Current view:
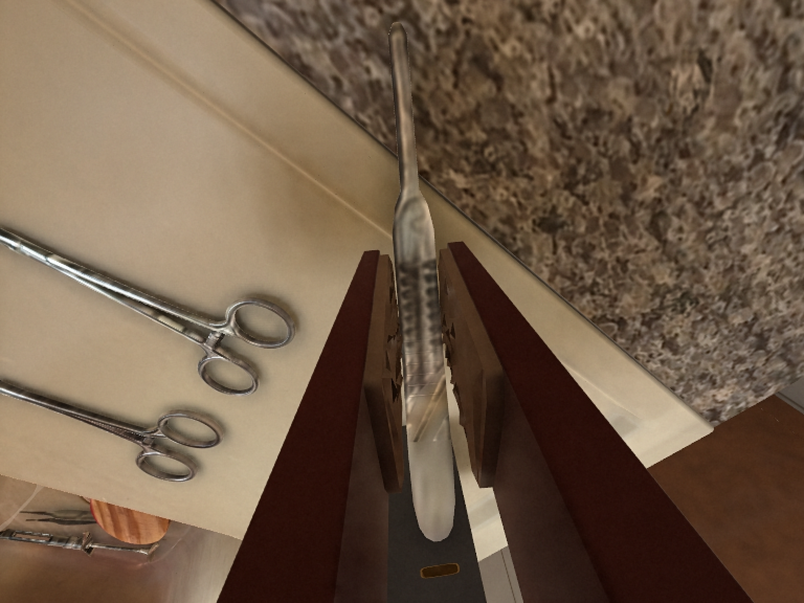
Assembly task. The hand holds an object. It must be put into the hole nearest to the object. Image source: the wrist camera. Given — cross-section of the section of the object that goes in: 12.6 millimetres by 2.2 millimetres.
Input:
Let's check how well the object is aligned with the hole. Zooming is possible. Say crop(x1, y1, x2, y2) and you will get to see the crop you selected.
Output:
crop(330, 363, 570, 603)
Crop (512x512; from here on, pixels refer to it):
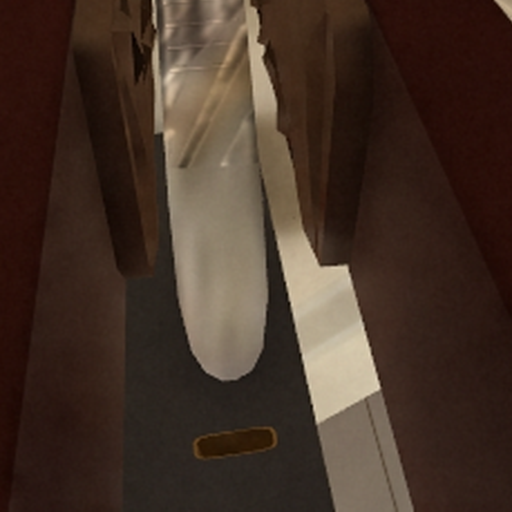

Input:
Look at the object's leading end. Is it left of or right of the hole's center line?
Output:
Right

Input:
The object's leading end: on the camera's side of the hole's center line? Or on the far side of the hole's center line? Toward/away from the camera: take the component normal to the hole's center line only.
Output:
Camera's side

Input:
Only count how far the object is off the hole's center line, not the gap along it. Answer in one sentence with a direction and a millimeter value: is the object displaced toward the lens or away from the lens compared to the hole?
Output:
It is displaced 2.9 mm toward the lens.

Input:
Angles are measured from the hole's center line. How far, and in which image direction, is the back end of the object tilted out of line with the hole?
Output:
9.5° to the right

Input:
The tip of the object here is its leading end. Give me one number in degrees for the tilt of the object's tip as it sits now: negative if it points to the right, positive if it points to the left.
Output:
+9.5°

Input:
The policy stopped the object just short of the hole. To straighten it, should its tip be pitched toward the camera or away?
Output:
Its tip should be pitched away from the camera.

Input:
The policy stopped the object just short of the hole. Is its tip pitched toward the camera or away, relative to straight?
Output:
Its tip is pitched toward the camera.

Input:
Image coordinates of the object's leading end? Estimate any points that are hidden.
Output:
[229, 376]

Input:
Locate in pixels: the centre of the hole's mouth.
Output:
[234, 442]

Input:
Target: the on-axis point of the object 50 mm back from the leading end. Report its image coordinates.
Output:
[208, 96]

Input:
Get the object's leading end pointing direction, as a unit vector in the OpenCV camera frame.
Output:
[0.09, 0.95, 0.31]

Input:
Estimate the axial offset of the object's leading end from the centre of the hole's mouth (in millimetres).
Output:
29.5 mm

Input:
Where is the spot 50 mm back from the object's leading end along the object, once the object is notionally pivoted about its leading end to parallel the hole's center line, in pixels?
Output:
[162, 168]

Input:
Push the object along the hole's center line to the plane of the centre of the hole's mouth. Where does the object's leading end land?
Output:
[254, 456]

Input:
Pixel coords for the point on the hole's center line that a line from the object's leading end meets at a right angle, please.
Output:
[207, 362]
